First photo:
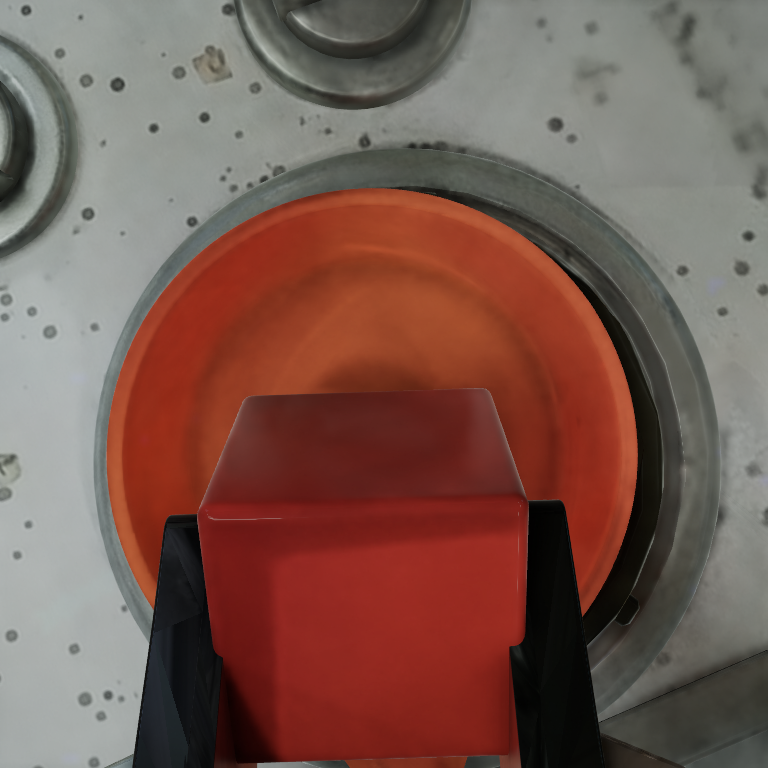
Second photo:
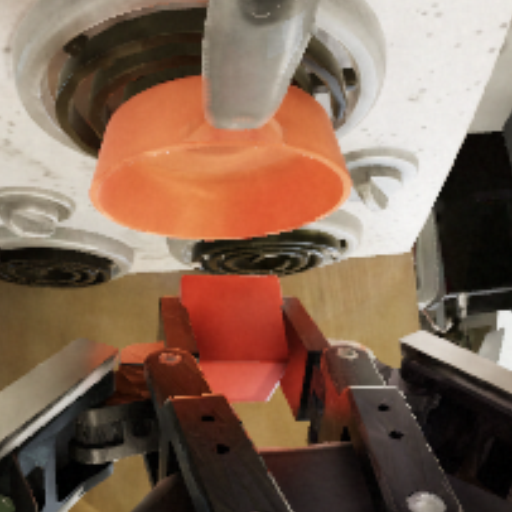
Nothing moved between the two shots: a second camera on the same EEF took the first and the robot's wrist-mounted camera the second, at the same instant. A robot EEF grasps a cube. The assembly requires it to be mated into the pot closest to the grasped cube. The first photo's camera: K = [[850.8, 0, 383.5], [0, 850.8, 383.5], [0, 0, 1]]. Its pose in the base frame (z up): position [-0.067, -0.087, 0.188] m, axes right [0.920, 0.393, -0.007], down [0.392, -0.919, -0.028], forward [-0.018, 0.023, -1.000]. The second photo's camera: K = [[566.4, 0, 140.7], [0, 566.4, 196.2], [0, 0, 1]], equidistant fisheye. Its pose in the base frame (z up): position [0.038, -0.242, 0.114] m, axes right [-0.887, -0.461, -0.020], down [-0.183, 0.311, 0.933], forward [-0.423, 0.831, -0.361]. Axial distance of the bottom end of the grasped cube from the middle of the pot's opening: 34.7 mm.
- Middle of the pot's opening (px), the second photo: (221, 201)
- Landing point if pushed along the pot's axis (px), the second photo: (220, 197)
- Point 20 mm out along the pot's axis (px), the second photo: (222, 258)
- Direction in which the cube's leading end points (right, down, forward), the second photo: [0.00, -0.73, 0.68]

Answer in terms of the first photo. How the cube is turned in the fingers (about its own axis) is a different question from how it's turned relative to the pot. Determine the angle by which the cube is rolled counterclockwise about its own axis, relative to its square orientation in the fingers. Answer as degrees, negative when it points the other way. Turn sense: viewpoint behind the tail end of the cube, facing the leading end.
-1
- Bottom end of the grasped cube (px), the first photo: (371, 497)
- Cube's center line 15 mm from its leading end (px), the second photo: (227, 342)
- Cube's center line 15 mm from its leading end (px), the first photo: (370, 562)

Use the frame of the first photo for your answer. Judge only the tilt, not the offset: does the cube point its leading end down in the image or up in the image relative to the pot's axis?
Up

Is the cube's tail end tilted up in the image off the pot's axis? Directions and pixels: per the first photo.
No
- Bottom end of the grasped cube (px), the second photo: (223, 300)
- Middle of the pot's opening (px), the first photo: (370, 454)

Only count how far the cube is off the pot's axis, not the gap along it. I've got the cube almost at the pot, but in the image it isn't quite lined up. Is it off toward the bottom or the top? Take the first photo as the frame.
bottom

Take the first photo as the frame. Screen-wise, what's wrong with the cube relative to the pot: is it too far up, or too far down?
It's too far down on the screen.
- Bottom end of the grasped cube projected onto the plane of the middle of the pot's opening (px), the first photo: (375, 475)

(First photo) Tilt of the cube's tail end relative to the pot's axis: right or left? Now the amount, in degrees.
1 deg right

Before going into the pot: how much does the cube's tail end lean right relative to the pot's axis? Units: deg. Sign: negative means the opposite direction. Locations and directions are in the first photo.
1

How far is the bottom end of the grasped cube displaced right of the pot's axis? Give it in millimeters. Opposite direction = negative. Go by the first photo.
0.9

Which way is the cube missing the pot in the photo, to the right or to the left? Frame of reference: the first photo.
It's missing it to the right.

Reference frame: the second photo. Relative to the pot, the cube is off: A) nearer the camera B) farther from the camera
A
